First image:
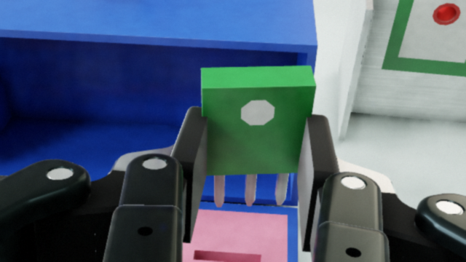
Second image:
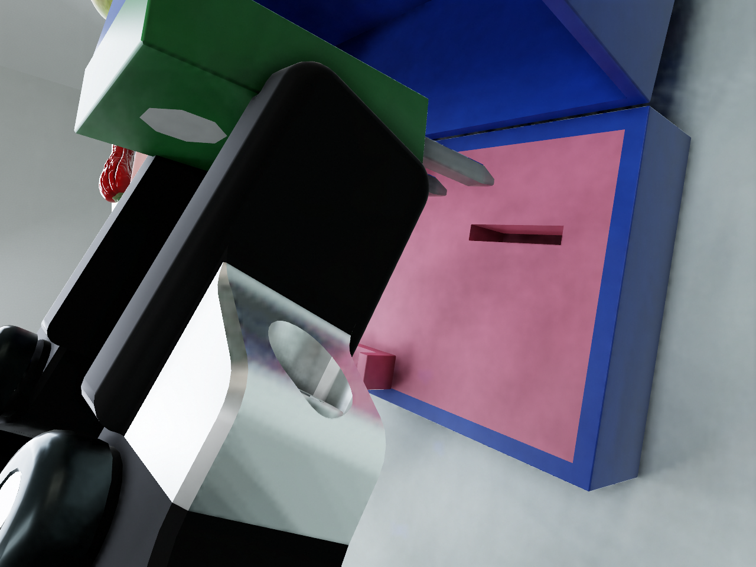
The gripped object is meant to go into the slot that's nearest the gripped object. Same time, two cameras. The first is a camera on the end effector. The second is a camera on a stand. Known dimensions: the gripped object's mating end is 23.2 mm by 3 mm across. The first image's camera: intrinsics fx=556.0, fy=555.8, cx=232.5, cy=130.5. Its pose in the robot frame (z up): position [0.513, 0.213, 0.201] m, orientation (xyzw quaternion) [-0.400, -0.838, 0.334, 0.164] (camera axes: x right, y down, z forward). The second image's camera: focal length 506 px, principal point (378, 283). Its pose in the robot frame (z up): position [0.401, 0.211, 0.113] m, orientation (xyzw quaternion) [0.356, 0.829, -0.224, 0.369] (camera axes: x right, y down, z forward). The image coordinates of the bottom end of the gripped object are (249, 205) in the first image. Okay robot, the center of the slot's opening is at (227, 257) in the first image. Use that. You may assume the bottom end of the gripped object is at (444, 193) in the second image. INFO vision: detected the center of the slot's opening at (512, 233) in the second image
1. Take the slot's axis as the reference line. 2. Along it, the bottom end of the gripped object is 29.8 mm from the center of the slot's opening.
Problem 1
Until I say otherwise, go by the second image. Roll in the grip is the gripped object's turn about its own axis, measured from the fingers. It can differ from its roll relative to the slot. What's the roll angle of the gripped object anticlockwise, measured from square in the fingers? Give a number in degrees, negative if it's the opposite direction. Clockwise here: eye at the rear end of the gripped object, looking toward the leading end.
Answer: +9

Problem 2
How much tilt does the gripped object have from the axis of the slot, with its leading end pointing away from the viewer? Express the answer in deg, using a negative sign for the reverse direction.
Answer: 0

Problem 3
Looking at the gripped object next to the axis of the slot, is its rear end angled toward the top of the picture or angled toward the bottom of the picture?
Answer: up

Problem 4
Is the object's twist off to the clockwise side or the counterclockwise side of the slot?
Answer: counterclockwise

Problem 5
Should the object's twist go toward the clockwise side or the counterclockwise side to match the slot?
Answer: clockwise

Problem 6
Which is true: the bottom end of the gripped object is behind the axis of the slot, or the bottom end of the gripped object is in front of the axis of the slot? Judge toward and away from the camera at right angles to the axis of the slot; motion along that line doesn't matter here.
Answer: in front
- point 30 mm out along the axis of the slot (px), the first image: (227, 209)
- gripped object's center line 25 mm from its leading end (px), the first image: (252, 152)
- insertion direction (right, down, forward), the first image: [-0.01, 0.69, 0.72]
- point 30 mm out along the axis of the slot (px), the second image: (414, 206)
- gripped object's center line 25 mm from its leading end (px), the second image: (327, 146)
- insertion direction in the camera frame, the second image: [0.77, 0.11, 0.63]
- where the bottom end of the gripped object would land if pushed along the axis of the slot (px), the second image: (541, 224)
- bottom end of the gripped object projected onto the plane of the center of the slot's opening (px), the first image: (246, 253)

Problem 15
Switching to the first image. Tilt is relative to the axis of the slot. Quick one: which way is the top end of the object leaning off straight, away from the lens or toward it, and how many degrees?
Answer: Away from the lens, 3°

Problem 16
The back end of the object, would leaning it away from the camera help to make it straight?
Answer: No

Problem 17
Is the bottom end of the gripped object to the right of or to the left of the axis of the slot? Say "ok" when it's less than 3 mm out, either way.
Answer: right

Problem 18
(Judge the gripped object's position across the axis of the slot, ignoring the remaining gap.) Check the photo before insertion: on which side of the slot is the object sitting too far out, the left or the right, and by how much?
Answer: The right, 7.1 mm

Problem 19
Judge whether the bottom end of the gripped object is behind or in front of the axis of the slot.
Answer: behind

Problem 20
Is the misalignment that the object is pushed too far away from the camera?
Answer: Yes
